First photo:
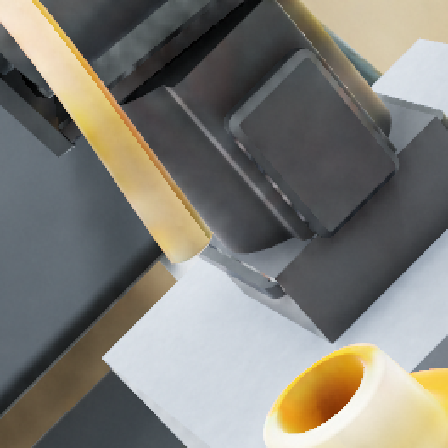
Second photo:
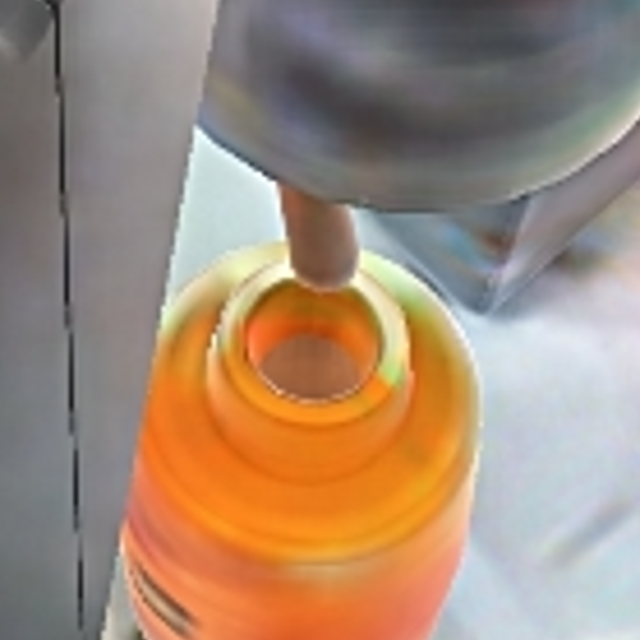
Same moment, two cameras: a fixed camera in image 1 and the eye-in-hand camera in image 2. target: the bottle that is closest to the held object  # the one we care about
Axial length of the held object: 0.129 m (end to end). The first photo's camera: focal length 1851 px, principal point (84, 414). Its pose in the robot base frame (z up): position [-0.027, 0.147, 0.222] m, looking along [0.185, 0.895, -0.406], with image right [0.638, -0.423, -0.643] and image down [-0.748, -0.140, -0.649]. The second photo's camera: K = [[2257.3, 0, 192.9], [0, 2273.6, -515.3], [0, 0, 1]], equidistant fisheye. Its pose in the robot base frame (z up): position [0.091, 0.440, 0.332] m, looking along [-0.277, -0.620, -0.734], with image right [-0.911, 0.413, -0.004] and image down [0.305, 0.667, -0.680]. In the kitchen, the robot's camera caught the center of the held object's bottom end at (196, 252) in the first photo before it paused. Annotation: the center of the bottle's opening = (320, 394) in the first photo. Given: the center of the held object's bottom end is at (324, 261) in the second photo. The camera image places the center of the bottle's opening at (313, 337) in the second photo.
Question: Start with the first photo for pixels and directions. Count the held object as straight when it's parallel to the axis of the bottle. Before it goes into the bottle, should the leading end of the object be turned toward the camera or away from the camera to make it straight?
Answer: away
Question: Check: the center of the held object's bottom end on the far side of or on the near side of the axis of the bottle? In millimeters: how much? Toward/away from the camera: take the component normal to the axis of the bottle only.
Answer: Far side, 2.6 mm
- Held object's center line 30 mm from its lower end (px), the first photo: (48, 81)
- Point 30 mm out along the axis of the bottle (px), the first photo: (185, 245)
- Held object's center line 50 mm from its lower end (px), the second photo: (353, 100)
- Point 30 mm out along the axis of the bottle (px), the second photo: (326, 225)
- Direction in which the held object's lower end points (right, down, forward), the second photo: [0.01, 0.56, 0.83]
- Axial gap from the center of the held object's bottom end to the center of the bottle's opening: 27.2 mm
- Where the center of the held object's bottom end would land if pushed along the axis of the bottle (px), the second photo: (312, 359)
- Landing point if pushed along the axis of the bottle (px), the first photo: (316, 385)
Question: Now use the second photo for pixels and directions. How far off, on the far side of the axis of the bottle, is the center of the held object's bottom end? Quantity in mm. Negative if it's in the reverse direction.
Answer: -2.6
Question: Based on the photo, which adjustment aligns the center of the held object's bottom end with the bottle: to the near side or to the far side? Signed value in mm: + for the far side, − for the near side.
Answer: 2.6
